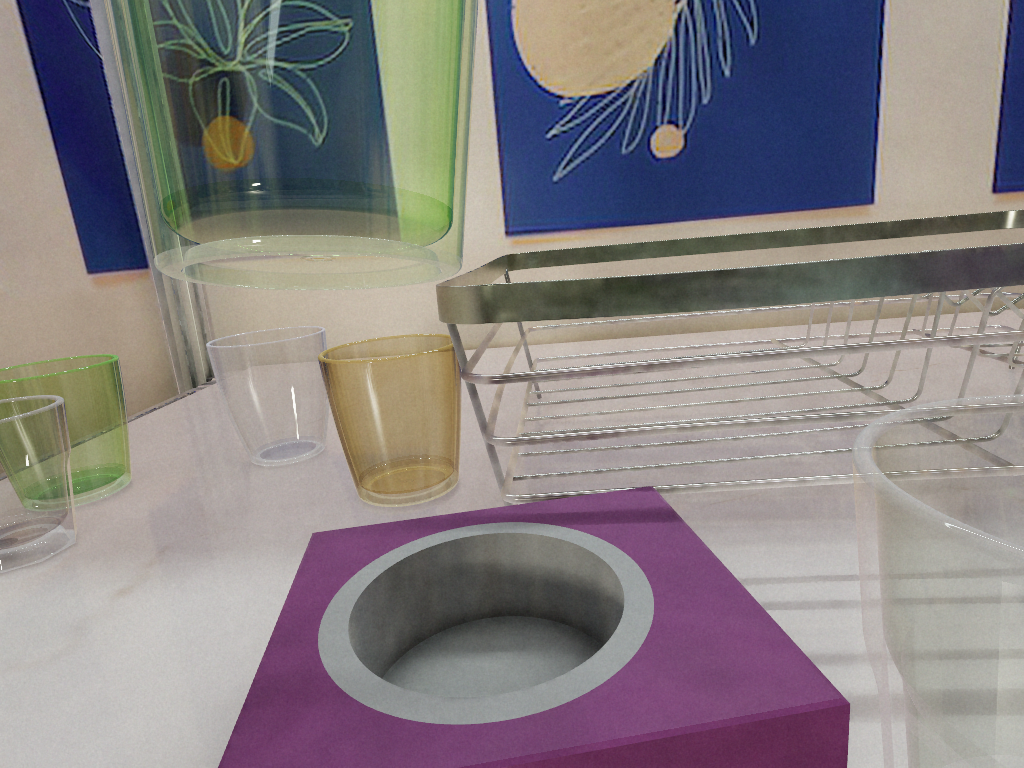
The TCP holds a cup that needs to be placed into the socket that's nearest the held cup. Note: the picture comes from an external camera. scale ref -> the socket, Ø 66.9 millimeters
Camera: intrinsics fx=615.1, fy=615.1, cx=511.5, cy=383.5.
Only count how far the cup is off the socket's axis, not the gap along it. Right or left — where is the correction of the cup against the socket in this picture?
Right
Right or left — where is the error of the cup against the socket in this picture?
Left
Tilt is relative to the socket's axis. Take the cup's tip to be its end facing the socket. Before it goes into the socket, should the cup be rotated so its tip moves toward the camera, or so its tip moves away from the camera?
It should be rotated so its tip moves away from the camera.
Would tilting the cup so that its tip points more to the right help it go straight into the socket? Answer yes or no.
yes
